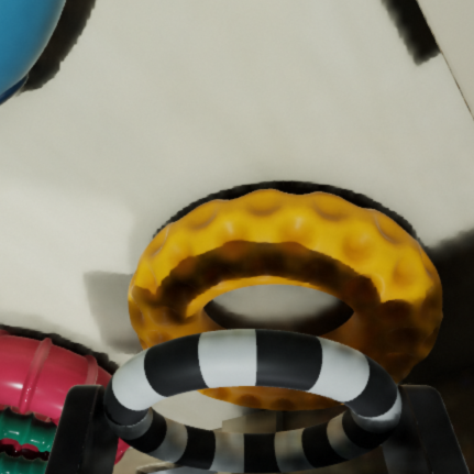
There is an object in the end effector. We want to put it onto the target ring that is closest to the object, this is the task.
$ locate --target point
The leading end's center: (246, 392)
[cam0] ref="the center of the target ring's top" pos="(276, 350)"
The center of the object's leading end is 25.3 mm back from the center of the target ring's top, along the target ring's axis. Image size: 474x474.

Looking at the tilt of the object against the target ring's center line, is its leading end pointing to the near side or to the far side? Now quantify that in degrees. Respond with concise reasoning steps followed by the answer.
If it were straight, the object would be seen about 62° from end-on
It's seen about 66° from end-on
Its tail end leans 66 - 62 = 4° to the far side, so its leading end points to the near side
So: 4° to the near side

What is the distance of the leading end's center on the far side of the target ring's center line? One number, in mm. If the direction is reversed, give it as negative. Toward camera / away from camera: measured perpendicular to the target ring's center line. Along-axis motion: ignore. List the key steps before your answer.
Leading end at (246, 392), target ring at (276, 350)
Gap along the axis ≈ 25.3 mm
Pushed straight on, it lands at (251, 302)
Its miss has a component of 46.5 px to the near side
Scale that way ≈ 2.21 px/mm
Offset = 46.5 / 2.21 = 21.0 mm
So: -21.0

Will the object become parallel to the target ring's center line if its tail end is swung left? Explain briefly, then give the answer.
Leading end at (246, 392)
10 mm back along its center line: (247, 438)
If it were straight, that would be at (243, 436)
The difference has a component of 3.8 px right
At about 4.92 px/mm, that's 3.8 / 4.92 = 0.8 mm
Its tail end leans asin(0.8 / 10) = 5° that way, so its leading end points left
So: yes
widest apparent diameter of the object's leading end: 274 px
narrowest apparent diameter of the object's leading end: 115 px
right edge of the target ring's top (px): (422, 358)
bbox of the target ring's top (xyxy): [141, 254, 426, 413]
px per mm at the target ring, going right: 3.6
